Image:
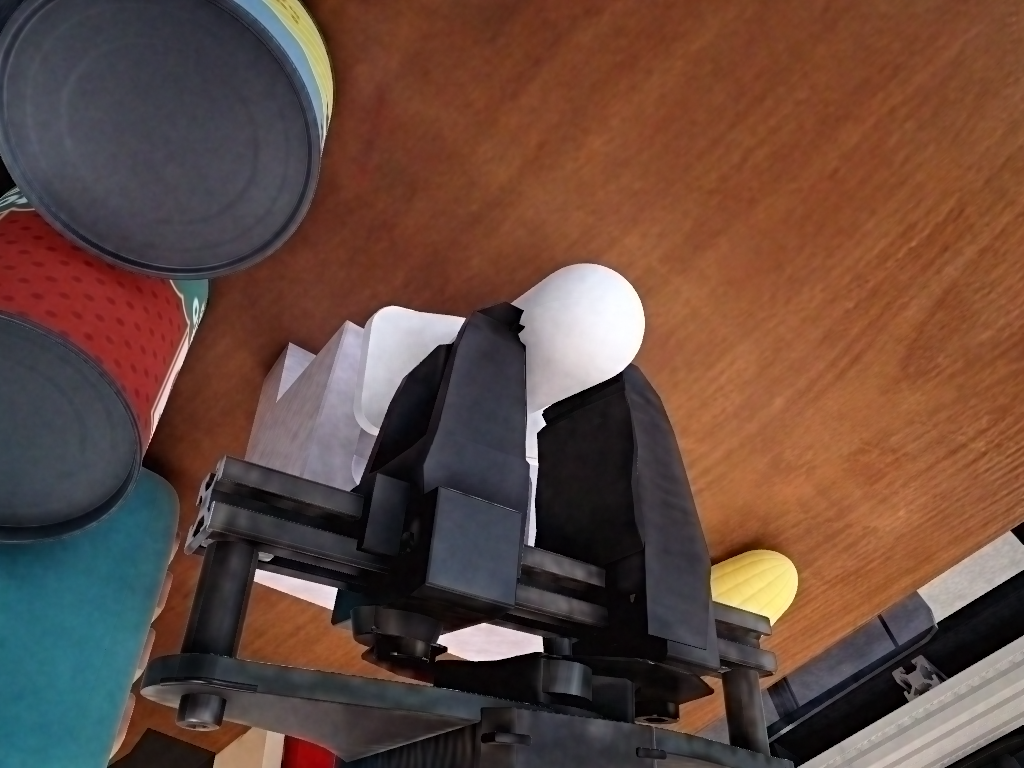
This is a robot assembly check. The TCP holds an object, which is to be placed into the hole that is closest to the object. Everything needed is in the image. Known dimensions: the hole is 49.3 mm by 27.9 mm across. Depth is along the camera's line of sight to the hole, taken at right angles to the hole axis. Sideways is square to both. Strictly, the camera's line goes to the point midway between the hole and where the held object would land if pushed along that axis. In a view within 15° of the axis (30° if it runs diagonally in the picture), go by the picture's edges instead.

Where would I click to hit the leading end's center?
(465, 391)

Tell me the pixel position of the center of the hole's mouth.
(449, 476)

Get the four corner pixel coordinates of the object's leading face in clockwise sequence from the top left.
(365, 307), (565, 358), (558, 470), (348, 431)

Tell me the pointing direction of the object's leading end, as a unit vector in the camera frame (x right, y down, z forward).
[-0.47, 0.23, 0.85]

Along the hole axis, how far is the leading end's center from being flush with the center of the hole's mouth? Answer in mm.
29 mm

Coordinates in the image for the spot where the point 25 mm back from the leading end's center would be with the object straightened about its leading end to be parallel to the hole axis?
(539, 327)

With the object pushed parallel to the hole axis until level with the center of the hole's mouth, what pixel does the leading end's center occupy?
(396, 452)

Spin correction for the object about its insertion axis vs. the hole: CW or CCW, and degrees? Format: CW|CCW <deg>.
CW 13.1

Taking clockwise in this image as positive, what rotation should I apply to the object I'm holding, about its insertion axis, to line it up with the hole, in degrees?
+13.1°

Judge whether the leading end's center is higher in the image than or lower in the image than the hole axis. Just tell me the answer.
Higher

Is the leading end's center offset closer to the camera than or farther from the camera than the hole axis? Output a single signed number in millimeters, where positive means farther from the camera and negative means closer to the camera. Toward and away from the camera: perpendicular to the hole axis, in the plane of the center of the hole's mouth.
-8

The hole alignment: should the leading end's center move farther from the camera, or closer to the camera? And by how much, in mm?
8 mm farther

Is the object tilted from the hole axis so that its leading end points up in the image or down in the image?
Up

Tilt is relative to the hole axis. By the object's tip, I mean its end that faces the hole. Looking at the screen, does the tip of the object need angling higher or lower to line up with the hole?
Lower

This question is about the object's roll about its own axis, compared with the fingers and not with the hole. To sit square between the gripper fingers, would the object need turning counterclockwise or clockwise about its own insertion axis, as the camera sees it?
Clockwise

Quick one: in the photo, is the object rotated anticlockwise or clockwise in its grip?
It's rotated anticlockwise in its grip.

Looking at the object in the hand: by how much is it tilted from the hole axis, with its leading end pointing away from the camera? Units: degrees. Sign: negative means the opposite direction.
19.9

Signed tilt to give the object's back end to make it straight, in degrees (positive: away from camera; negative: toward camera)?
+19.9°
